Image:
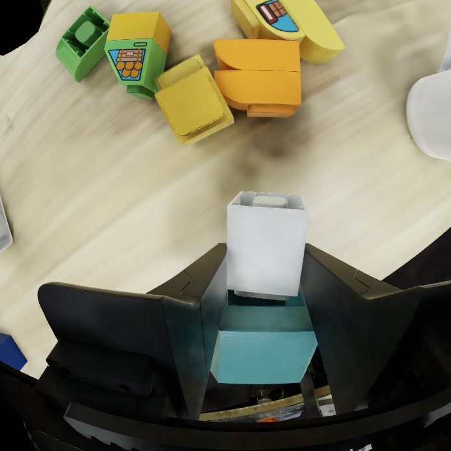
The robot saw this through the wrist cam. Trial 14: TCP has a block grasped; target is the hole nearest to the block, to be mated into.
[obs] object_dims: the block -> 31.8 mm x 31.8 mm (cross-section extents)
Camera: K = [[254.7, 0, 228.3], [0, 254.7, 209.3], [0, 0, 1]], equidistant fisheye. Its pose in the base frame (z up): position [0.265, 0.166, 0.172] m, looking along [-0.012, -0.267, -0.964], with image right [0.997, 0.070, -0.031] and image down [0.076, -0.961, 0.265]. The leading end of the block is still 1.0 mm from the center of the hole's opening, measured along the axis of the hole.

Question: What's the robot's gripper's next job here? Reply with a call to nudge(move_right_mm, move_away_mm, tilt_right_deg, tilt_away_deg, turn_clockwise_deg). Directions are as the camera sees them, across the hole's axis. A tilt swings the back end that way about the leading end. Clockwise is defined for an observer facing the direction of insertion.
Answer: nudge(-0.3, 0.2, 2, 0, -11)
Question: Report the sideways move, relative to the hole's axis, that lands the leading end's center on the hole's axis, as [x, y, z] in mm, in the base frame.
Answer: [-0.3, 0.0, -0.2]
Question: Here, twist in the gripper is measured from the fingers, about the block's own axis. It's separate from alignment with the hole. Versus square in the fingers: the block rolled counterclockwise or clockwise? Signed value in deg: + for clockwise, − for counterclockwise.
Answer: 10.2
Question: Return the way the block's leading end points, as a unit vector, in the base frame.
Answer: [0.05, -1.00, 0.01]
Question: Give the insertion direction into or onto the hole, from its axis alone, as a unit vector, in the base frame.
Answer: [0.03, -1.00, 0.00]
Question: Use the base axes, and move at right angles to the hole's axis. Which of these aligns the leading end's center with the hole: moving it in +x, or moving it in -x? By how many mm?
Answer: -x, 0.3 mm
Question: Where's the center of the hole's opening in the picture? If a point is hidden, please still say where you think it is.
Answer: (263, 285)
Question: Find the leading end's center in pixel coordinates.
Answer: (264, 284)
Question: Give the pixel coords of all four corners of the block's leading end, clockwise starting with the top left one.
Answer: (242, 269), (290, 273), (290, 301), (232, 295)
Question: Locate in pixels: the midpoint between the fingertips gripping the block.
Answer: (260, 254)
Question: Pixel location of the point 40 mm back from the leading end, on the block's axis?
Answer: (269, 206)
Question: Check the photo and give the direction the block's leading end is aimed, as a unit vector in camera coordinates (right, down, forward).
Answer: [-0.02, 0.97, 0.26]
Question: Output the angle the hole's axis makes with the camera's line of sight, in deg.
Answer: 58.1°
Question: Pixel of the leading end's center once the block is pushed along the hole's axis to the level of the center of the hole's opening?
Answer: (263, 285)
